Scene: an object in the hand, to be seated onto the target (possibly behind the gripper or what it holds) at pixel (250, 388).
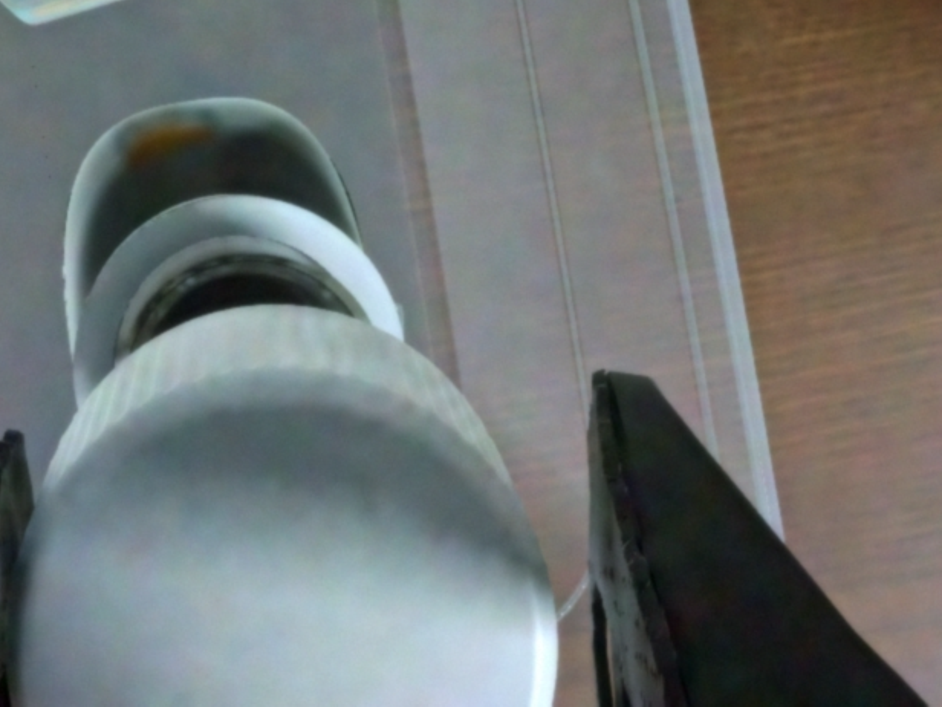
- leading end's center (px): (276, 541)
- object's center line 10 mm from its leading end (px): (279, 606)
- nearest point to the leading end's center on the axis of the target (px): (276, 445)
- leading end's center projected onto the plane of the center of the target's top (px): (250, 464)

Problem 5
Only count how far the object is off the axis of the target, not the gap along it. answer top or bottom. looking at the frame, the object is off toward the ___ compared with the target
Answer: bottom

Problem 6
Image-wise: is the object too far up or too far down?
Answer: Too far down

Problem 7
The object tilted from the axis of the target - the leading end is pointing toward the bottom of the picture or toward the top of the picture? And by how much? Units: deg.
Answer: 7° up

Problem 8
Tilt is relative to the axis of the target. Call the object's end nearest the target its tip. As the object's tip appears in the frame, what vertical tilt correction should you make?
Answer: Tip tilted down

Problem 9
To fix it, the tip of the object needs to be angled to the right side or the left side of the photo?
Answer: It needs to be angled to the left side.

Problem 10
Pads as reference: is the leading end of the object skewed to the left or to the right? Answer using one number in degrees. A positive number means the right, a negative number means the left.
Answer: 0
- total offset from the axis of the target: 5.9 mm
